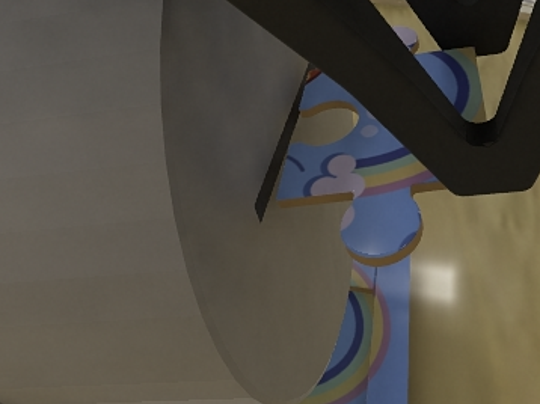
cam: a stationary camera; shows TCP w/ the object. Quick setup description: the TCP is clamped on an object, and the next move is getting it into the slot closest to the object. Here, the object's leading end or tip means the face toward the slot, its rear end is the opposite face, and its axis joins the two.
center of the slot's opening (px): (298, 104)
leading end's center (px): (295, 130)
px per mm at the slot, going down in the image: 4.1
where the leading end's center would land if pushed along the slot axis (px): (286, 131)
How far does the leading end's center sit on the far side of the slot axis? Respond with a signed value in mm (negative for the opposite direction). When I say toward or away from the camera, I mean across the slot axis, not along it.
-10.6
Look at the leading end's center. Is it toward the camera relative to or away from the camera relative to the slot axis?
toward
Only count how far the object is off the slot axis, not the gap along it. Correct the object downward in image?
No
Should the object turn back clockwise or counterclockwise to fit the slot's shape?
clockwise
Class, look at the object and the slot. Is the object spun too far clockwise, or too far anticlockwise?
anticlockwise
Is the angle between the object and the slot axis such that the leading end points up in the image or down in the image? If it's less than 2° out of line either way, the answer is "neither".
neither
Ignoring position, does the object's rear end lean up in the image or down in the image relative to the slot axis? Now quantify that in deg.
up, 1°
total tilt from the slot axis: 1°
